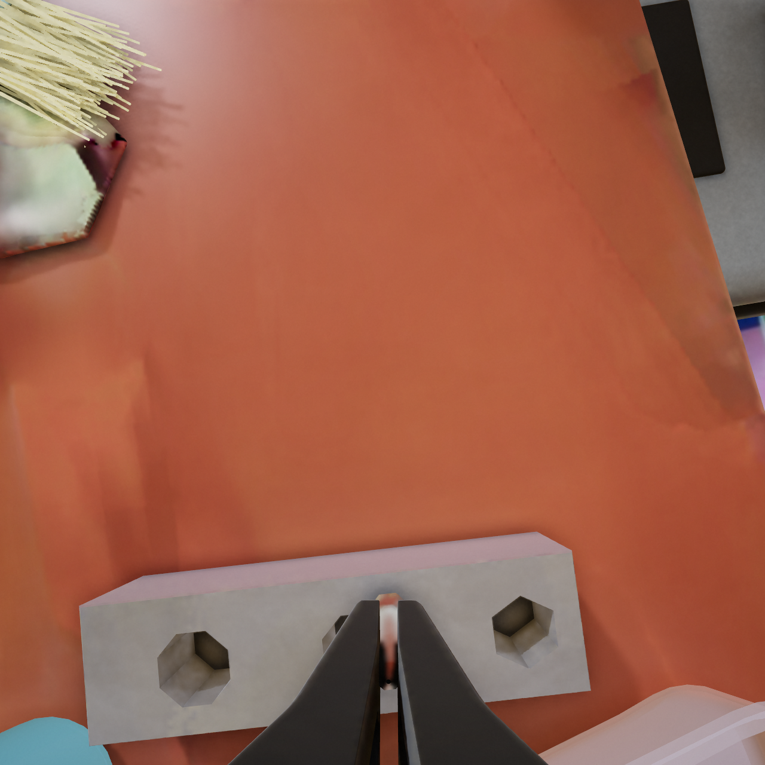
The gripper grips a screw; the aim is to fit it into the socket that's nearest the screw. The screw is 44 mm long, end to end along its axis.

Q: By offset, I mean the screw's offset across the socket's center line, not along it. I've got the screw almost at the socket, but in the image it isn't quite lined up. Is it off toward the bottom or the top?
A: top

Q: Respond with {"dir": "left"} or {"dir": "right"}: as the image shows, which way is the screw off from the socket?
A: {"dir": "right"}

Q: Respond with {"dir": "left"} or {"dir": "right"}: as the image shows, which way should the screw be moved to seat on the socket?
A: {"dir": "left"}

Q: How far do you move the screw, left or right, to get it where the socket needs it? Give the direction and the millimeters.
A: 5.7 mm left
